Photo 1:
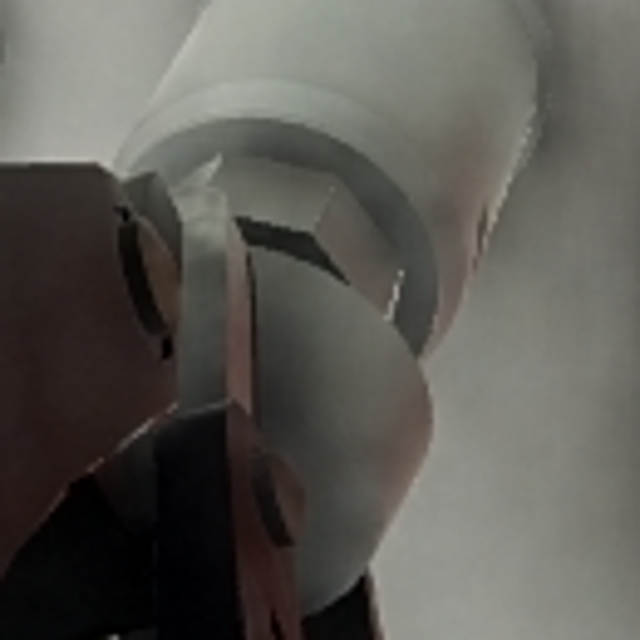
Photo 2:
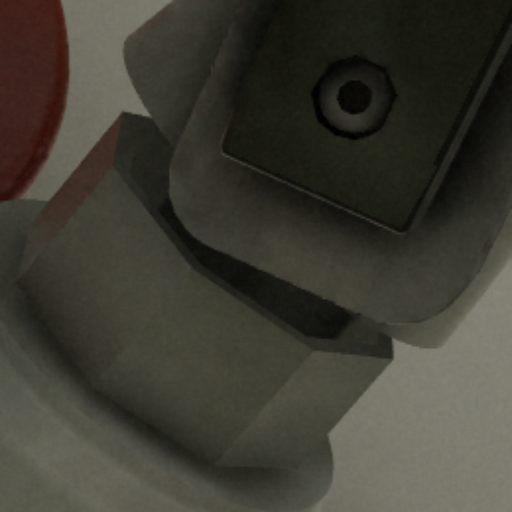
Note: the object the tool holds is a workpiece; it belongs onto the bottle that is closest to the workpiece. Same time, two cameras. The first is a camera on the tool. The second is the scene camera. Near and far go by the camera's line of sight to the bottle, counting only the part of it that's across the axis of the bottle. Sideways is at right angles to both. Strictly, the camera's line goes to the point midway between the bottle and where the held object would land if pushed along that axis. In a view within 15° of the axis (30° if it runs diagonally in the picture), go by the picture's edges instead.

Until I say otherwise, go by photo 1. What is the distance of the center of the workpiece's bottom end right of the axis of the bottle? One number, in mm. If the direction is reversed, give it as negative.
3.3

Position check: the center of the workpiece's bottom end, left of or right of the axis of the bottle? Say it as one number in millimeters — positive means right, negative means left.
3.3

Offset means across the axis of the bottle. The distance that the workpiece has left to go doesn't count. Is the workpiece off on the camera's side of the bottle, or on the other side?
the other side

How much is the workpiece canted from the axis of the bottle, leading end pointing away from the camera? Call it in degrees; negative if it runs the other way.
-5.9

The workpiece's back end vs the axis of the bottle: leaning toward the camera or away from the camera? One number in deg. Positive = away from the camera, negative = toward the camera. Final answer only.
5.9
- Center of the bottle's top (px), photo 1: (232, 341)
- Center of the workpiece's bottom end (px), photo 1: (246, 398)
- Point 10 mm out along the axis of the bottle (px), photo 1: (200, 403)
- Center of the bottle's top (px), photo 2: (257, 234)
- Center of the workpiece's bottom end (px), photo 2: (290, 188)
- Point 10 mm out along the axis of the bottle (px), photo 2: (343, 133)
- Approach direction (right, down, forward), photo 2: [-0.64, 0.73, 0.24]
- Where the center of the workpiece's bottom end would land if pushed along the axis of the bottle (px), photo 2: (267, 216)
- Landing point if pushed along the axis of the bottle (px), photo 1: (255, 381)

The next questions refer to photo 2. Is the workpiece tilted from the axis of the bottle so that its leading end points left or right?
Left

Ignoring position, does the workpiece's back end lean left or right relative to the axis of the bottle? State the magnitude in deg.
Right, 4.1°
